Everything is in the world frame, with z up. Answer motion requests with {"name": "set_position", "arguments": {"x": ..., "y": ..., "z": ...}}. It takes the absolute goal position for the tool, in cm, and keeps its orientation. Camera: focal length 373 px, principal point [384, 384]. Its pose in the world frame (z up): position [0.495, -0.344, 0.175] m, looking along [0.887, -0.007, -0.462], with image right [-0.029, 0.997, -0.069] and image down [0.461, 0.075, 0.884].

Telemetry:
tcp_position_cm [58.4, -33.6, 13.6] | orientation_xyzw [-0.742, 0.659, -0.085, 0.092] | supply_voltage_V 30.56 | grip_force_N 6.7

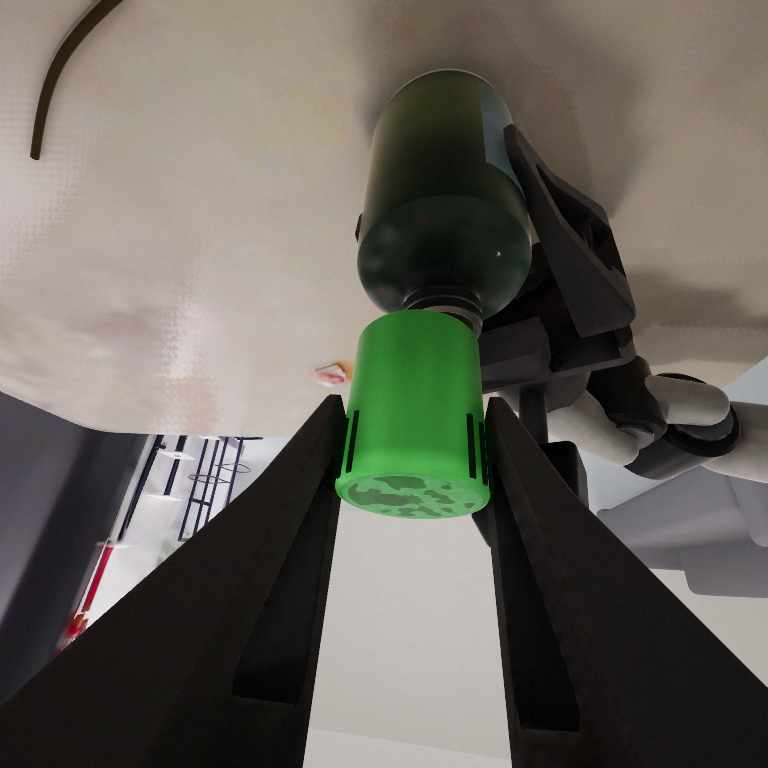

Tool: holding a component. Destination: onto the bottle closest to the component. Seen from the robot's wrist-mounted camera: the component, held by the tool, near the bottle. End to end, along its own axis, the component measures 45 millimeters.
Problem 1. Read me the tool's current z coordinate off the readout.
13.6 cm
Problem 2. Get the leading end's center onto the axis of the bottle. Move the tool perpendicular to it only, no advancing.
{"name": "set_position", "arguments": {"x": 58.6, "y": -32.8, "z": 13.6}}
